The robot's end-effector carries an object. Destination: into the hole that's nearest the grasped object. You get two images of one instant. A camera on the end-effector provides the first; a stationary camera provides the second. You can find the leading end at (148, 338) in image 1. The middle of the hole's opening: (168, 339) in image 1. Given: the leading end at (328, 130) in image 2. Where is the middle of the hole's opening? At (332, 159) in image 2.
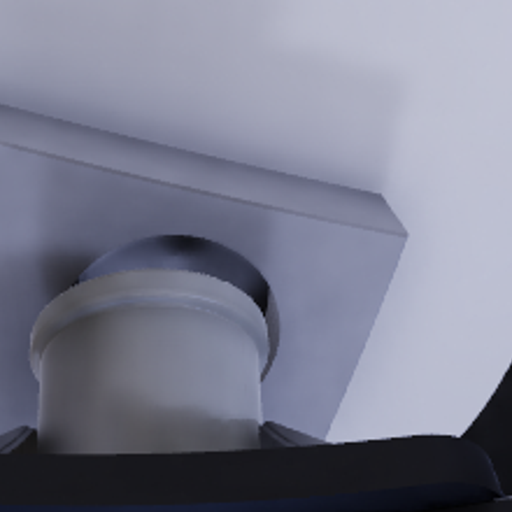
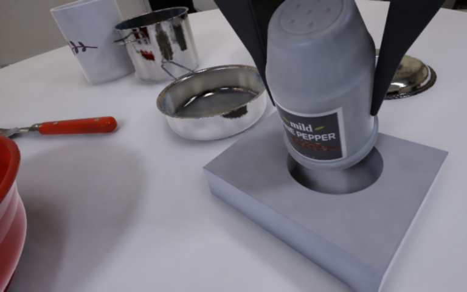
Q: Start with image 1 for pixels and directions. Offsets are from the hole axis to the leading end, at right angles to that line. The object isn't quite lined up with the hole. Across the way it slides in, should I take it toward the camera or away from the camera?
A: away
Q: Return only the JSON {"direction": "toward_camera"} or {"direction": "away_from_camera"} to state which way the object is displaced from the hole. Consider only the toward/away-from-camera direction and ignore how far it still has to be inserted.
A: {"direction": "toward_camera"}
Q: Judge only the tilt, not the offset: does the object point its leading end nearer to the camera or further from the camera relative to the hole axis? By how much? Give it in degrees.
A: Nearer, 25°
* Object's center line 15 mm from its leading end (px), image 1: (150, 405)
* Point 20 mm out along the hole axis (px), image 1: (172, 392)
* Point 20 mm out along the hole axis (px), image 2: (334, 128)
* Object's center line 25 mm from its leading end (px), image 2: (324, 103)
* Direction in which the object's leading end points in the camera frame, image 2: [0.37, 0.45, 0.82]
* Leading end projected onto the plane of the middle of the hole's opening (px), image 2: (327, 149)
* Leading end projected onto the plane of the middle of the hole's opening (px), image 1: (147, 308)
